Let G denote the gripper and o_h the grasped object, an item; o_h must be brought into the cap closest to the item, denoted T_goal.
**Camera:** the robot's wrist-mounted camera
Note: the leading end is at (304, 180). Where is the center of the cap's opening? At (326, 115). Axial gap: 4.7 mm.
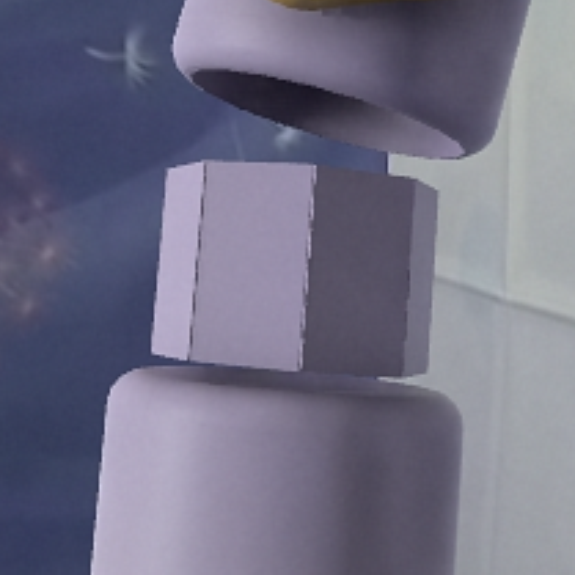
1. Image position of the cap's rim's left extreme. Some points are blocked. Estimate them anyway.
(189, 77)

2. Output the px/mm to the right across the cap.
15.4

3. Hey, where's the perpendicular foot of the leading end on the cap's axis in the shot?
(307, 185)

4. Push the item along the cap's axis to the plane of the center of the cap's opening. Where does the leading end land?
(324, 108)

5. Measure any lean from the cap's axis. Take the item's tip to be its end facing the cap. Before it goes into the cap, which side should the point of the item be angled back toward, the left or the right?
It should be angled back toward the right.

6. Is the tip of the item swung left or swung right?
It's swung left.

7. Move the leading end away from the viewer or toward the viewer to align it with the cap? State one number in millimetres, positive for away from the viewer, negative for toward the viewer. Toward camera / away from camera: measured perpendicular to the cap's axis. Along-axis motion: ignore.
3
